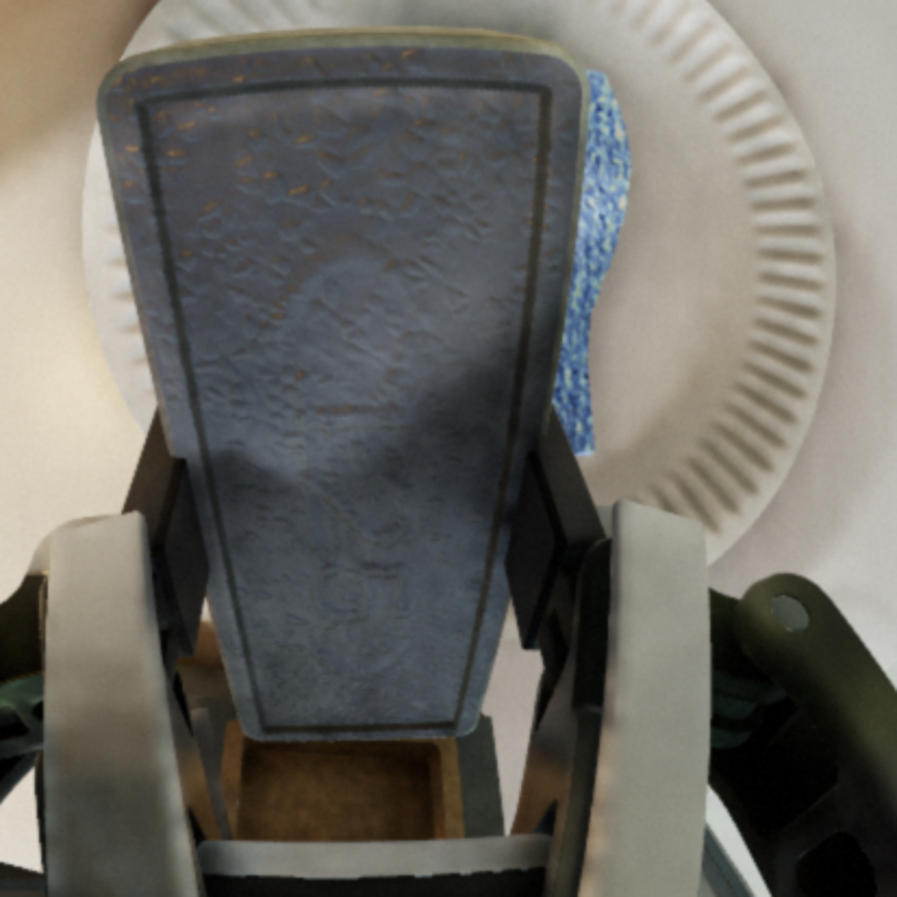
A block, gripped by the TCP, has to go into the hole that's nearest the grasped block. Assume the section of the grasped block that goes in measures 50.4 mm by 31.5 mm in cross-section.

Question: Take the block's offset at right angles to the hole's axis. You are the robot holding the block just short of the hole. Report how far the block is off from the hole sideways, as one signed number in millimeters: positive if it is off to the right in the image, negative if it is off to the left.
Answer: -5.6 mm

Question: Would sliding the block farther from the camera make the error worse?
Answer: Yes

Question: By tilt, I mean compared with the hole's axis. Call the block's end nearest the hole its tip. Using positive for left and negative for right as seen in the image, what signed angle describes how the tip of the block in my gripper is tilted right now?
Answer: -9.6°

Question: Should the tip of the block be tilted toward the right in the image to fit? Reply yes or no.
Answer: no
